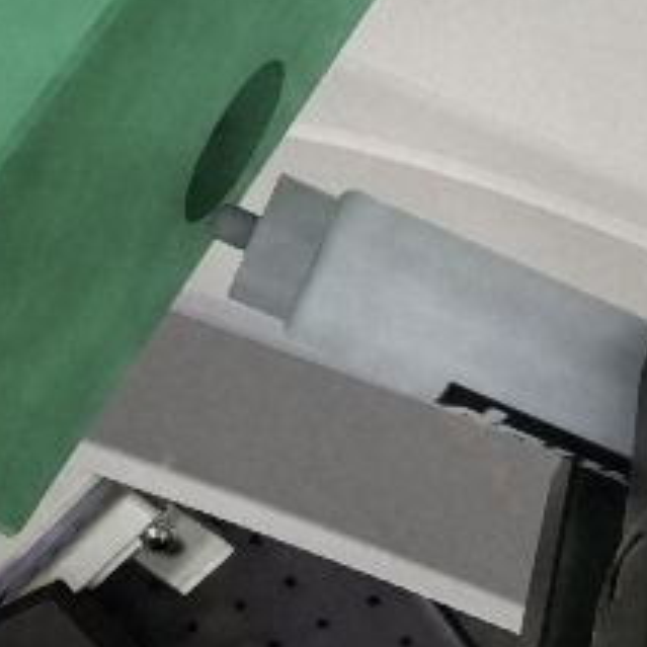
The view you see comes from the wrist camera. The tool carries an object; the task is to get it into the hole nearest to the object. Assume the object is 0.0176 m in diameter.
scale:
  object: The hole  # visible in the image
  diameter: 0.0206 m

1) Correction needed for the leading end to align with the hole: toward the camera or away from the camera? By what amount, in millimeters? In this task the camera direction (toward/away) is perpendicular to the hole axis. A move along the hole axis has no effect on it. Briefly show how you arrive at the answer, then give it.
Leading end at (210, 215), hole at (235, 141)
Gap along the axis ≈ 3.6 mm
Pushed straight in, it lands at (180, 199)
Its miss has a component of 19.6 px toward the camera
Scale that way ≈ 2.44 px/mm
Offset = 19.6 / 2.44 = 8.0 mm
=> away, 8.0 mm

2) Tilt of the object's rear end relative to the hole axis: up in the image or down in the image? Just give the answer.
up

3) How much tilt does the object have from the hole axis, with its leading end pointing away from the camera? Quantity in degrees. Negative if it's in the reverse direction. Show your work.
If it were straight, the object would be seen about 76° from end-on
It's seen about 87° from end-on
Its rear end leans 87 - 76 = 11° away from the camera, so its leading end points toward the camera
=> -11
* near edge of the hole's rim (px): (214, 126)
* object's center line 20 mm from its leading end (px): (385, 292)
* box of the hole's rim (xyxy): [184, 59, 284, 222]
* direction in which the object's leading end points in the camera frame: [-0.90, -0.41, -0.14]
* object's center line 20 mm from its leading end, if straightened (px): (377, 308)
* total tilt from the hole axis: 12 degrees
